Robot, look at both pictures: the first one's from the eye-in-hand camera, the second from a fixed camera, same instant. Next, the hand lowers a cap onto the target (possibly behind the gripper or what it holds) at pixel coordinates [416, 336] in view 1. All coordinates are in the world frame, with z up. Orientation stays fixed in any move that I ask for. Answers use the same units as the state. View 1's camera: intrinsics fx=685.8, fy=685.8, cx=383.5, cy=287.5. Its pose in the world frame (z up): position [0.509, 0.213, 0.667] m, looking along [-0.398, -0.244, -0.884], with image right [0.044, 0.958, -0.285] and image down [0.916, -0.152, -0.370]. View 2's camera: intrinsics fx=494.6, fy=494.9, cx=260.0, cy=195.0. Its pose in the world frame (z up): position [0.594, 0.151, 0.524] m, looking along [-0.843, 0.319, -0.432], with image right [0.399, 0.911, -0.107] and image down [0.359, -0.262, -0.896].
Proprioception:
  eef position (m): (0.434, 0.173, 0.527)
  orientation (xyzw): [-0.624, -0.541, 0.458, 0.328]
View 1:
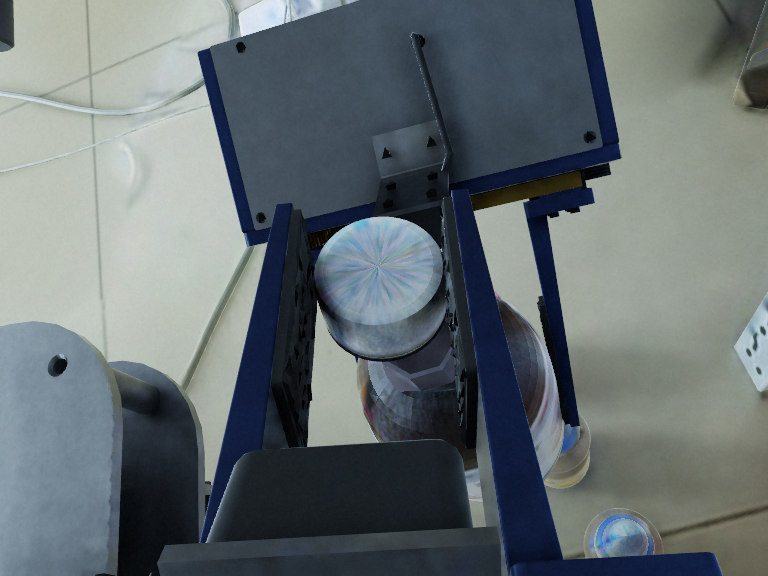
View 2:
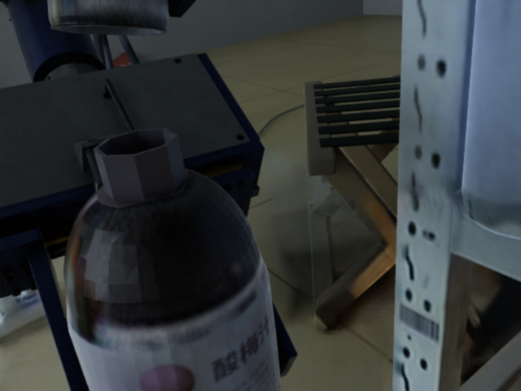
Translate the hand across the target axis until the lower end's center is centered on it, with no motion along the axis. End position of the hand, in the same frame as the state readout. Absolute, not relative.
(0.431, 0.173, 0.527)

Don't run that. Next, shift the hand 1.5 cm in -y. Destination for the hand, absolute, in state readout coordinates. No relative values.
(0.434, 0.158, 0.527)
